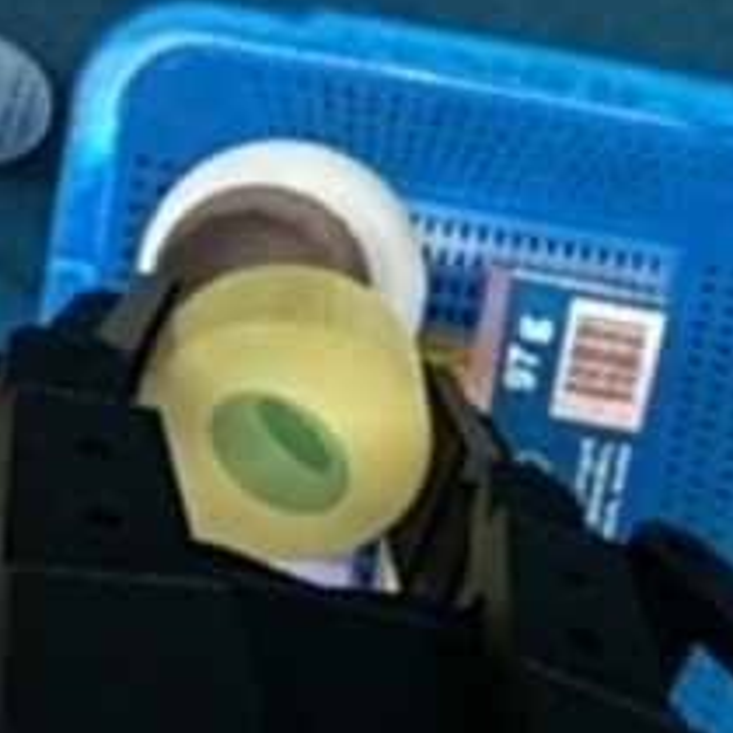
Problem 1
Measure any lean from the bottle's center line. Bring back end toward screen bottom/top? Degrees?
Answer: Toward screen top, 23°

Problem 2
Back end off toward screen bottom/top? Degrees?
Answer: Toward screen bottom, 23°

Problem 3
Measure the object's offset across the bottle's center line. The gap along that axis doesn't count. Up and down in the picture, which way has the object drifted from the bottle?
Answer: Down

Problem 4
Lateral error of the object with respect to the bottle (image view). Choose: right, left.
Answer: Right

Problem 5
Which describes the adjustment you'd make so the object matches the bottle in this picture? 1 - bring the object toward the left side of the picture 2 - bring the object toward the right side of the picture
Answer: 1

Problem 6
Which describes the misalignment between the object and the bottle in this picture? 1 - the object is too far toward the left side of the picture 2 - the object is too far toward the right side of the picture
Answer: 2
